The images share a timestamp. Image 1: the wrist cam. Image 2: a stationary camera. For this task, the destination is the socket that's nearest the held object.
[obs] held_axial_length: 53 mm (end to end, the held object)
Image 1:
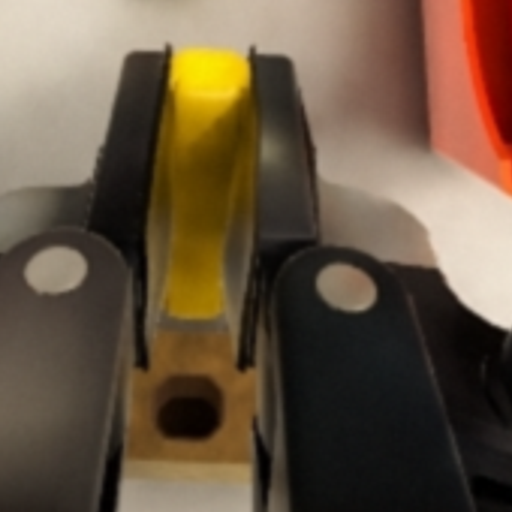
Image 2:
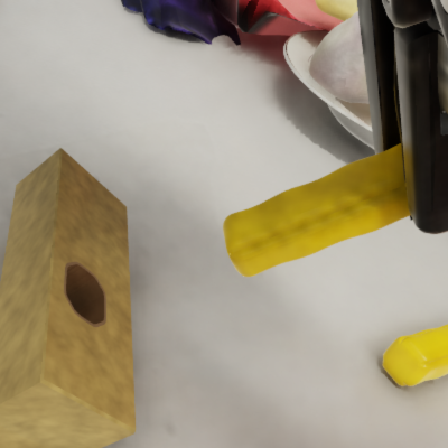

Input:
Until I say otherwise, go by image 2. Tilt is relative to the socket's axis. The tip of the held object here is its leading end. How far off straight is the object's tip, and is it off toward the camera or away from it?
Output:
7°, toward the camera

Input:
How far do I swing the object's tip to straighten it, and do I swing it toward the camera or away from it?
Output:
7°, away from the camera
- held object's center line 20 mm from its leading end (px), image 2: (332, 208)

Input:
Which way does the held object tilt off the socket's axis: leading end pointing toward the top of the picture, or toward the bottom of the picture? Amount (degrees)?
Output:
9° up
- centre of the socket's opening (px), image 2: (85, 293)

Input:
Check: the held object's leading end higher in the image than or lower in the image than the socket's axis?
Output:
lower

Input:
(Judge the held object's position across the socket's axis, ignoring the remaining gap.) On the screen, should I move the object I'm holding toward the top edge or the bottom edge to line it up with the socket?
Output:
top

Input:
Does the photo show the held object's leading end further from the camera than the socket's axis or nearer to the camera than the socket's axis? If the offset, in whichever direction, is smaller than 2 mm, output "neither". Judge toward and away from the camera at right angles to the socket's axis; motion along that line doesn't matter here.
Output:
further
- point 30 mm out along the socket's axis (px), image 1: (191, 354)
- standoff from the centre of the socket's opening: 29.8 mm
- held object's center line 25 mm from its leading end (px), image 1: (199, 205)
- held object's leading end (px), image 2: (230, 250)
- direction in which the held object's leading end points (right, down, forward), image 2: [-0.86, 0.33, 0.39]
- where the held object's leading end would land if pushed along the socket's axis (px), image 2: (116, 315)
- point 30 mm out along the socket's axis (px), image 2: (202, 220)
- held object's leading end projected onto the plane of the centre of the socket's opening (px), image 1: (190, 356)
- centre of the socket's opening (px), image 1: (188, 406)
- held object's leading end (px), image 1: (194, 298)
